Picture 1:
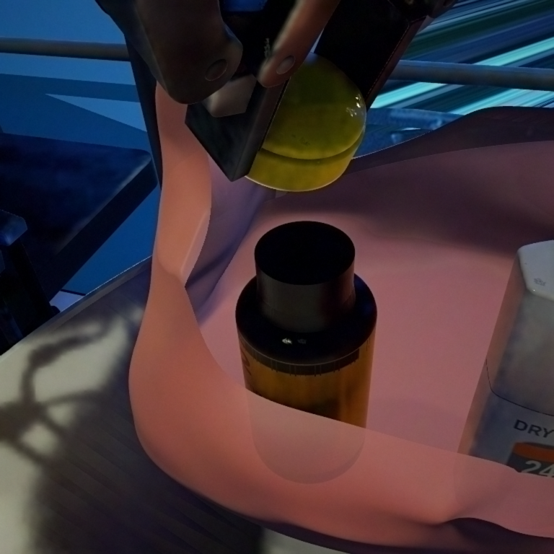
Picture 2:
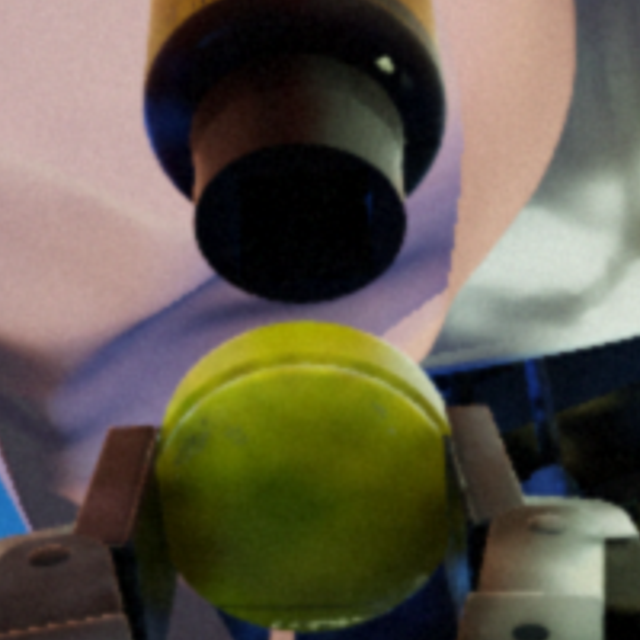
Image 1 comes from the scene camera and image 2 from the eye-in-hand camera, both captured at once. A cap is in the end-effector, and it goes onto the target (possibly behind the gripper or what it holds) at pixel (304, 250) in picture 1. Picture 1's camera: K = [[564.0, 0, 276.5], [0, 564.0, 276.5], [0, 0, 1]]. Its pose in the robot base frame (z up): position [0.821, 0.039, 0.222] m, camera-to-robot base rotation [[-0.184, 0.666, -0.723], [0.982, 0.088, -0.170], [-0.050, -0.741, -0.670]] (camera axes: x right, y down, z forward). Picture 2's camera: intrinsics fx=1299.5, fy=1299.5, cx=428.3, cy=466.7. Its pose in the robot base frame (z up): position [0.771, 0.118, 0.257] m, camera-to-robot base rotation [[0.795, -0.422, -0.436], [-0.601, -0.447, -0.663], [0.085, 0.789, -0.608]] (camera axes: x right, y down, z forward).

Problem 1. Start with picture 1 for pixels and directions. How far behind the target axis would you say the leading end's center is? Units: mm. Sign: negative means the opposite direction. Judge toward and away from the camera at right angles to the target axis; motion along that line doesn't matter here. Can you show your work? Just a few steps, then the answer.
Picture 1: leading end at (283, 134), target at (304, 250)
Picture 2: leading end at (307, 456), target at (301, 228)
Let g be the gap along the axis, d the offset away from picture 1's camera, and s the offset to the right in picture 1
s ≈ -5.1 mm
In picture 1 it looks 32.6 mm out along the axis: 0.77 g + 0.64 d + 0.01 s = 32.6
In picture 2 it looks -0.2 mm across the axis (right is positive): -0.64 d - 0.77 s = -0.2
Solving: g = 37.0 mm, d = 6.4 mm
Answer: 6.4

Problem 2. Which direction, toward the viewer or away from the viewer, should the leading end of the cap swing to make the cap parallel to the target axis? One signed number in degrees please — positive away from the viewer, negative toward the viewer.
-17

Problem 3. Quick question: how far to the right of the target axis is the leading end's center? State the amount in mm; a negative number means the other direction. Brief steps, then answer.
Leading end at (283, 134), target at (304, 250)
Gap along the axis ≈ 37.0 mm
Pushed straight on, it lands at (287, 238)
Its miss has a component of 16.0 px to the left
Scale that way ≈ 3.13 px/mm
Offset = 16.0 / 3.13 = 5.1 mm
Answer: -5.1

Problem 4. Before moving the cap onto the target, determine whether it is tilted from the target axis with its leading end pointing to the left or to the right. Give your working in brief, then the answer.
Leading end at (283, 134)
10 mm back along its center line: (291, 107)
If it were straight, that would be at (281, 100)
The difference has a component of 9.8 px to the right
At about 3.75 px/mm, that's 9.8 / 3.75 = 2.6 mm
Its tail end leans asin(2.6 / 10) = 15° that way, so its leading end points to the left
Answer: Left
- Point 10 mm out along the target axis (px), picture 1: (303, 225)
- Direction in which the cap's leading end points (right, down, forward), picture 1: [-0.21, 0.50, 0.84]
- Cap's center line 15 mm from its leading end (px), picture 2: (307, 513)
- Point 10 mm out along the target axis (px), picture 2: (302, 275)
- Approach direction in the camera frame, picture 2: [-0.08, -0.79, 0.61]
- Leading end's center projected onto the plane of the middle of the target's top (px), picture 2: (301, 269)
